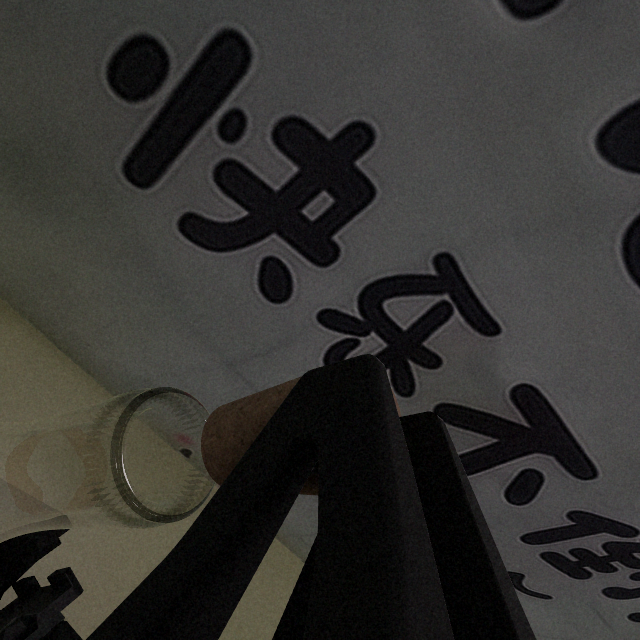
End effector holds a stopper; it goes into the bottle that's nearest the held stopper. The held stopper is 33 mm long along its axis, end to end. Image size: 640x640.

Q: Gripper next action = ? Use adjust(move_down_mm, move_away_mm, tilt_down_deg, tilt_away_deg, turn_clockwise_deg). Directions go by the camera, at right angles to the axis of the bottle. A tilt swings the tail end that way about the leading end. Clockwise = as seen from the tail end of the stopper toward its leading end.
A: adjust(-0.7, -3.7, 0, 0, 0)
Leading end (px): (231, 446)
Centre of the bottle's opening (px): (174, 451)
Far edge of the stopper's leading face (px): (260, 441)
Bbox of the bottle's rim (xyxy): [127, 399, 214, 506]
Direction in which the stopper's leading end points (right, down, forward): [-0.78, 0.24, 0.58]
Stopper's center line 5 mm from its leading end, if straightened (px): (248, 443)
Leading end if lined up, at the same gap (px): (216, 444)
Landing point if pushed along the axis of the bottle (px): (188, 452)
